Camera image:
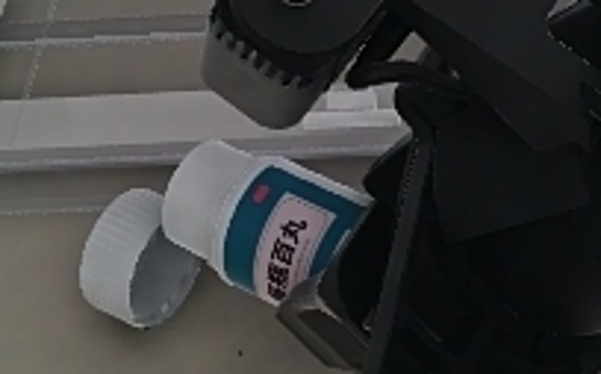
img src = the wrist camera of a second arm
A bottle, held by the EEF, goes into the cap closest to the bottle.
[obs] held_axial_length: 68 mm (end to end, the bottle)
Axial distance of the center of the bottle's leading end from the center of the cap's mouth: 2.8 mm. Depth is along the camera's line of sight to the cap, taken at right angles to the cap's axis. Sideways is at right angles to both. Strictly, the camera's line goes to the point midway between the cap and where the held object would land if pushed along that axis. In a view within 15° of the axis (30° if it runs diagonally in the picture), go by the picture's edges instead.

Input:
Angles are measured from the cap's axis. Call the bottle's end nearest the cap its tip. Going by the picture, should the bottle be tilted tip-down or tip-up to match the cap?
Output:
tip-down
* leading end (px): (197, 191)
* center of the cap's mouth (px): (167, 268)
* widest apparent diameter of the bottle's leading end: 111 px
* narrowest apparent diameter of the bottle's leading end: 55 px
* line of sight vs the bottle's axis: 59 degrees
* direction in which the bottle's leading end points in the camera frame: [-0.82, -0.25, 0.52]
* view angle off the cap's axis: 60 degrees
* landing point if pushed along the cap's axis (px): (189, 188)
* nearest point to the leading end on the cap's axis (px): (175, 272)
